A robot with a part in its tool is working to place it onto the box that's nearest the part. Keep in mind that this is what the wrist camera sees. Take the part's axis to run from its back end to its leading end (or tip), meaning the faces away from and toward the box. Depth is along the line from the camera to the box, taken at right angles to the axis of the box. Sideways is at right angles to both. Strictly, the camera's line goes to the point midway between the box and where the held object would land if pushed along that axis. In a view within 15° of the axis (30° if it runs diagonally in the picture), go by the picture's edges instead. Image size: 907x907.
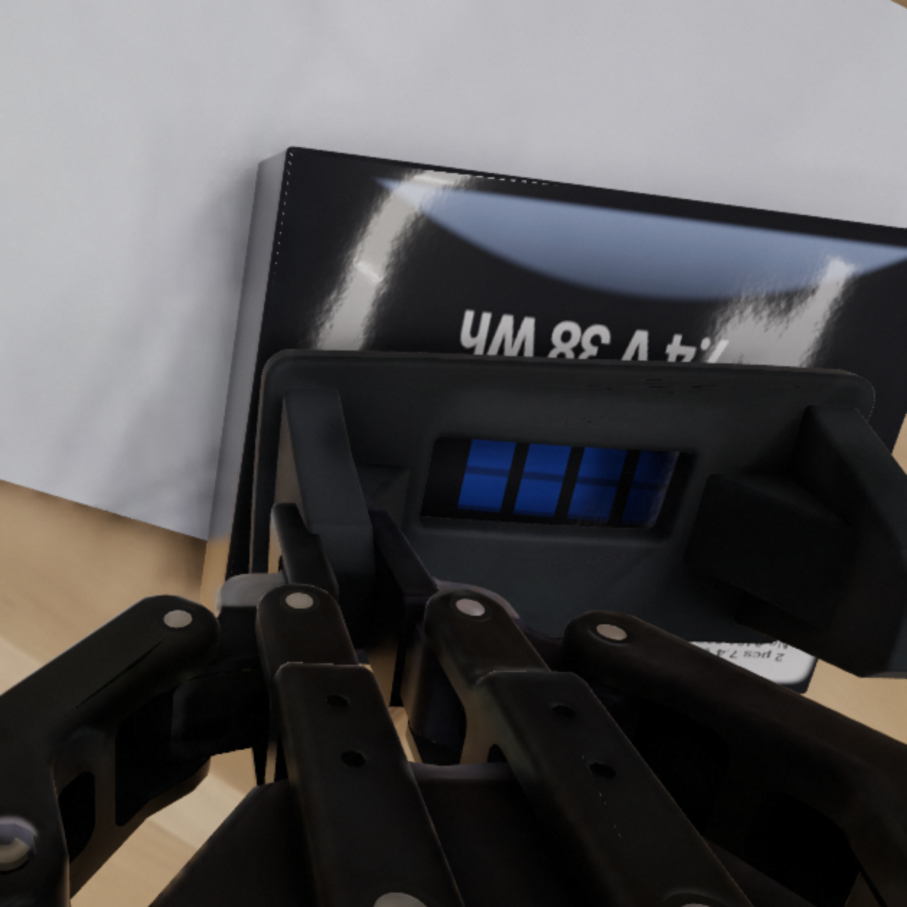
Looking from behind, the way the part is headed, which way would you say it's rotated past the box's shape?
Counterclockwise.
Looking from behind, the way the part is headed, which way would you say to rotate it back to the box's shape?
Clockwise.
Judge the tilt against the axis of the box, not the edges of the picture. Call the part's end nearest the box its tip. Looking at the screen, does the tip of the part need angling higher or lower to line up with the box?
Lower
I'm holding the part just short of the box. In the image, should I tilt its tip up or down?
Down
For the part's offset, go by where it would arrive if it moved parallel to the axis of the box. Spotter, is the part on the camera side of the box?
Yes
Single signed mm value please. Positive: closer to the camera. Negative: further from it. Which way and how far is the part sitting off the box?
13.5
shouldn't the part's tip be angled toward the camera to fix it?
yes
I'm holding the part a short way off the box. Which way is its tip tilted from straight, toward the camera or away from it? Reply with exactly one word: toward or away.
away
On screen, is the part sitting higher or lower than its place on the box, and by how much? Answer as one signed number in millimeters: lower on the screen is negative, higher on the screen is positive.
-13.6 mm
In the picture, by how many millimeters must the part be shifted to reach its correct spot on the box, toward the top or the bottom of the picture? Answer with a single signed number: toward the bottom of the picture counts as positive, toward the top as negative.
-13.6 mm
